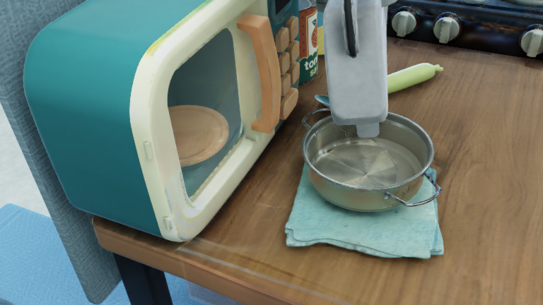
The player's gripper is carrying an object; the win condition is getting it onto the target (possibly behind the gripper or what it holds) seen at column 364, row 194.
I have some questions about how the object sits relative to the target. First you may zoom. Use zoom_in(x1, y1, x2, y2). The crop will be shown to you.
zoom_in(230, 0, 500, 270)
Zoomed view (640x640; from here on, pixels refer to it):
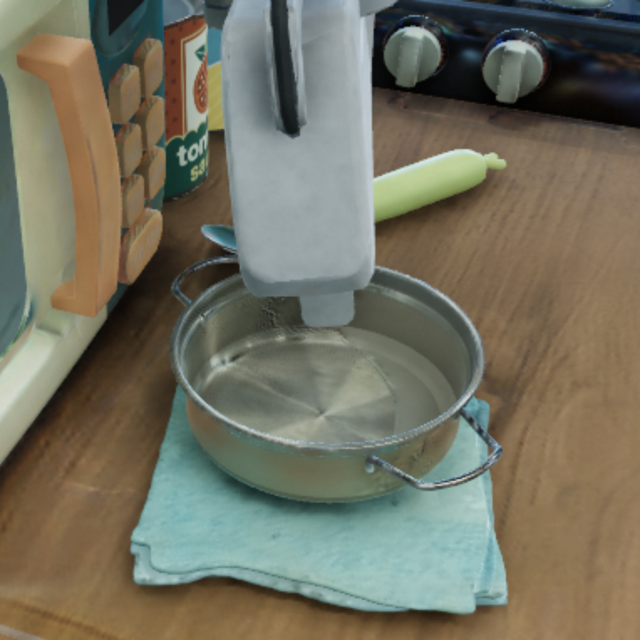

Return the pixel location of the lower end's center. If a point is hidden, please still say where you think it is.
(320, 415)

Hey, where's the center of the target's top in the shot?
(318, 460)

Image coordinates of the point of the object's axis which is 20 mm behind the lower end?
(322, 369)

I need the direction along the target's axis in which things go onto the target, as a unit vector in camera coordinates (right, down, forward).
[0.05, 0.78, 0.63]

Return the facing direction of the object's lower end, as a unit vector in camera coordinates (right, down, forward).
[0.07, 0.78, 0.62]

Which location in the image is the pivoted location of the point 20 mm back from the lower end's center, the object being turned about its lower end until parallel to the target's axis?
(324, 369)

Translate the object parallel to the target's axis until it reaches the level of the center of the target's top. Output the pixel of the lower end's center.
(319, 427)

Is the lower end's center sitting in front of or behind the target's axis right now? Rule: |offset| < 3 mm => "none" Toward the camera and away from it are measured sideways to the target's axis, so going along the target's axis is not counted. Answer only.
Behind

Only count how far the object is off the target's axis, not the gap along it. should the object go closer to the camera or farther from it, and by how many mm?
closer to the camera, 16.3 mm

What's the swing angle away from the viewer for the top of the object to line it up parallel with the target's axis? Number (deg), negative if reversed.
0

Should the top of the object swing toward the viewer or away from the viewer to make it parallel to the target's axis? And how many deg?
0°
